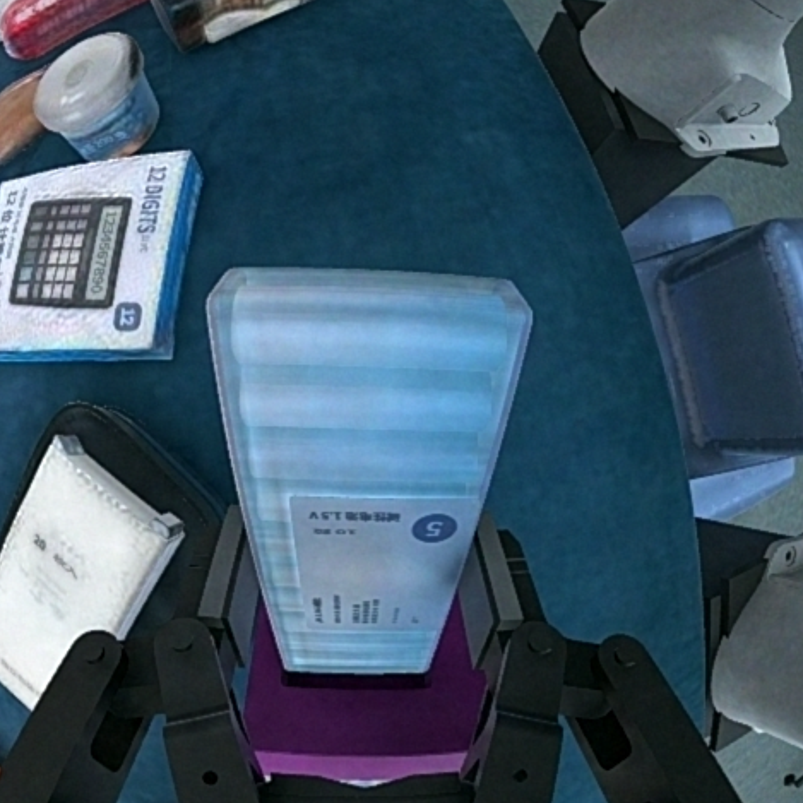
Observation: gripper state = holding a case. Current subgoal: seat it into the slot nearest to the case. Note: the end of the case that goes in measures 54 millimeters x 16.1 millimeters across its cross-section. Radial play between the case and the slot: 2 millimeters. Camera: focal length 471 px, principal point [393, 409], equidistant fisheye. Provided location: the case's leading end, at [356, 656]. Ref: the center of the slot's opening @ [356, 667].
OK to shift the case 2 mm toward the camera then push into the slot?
No. Swing the case's back end 6 degrees away from the camera, pivoting on its leading end. Then make that move, and slide it straight in.
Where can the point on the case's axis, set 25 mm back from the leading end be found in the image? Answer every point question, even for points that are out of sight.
[357, 629]
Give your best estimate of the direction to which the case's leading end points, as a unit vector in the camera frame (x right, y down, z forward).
[-0.07, 0.80, 0.60]
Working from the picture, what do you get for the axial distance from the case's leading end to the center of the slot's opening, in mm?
5
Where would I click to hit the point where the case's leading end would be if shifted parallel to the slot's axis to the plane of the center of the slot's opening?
[356, 662]
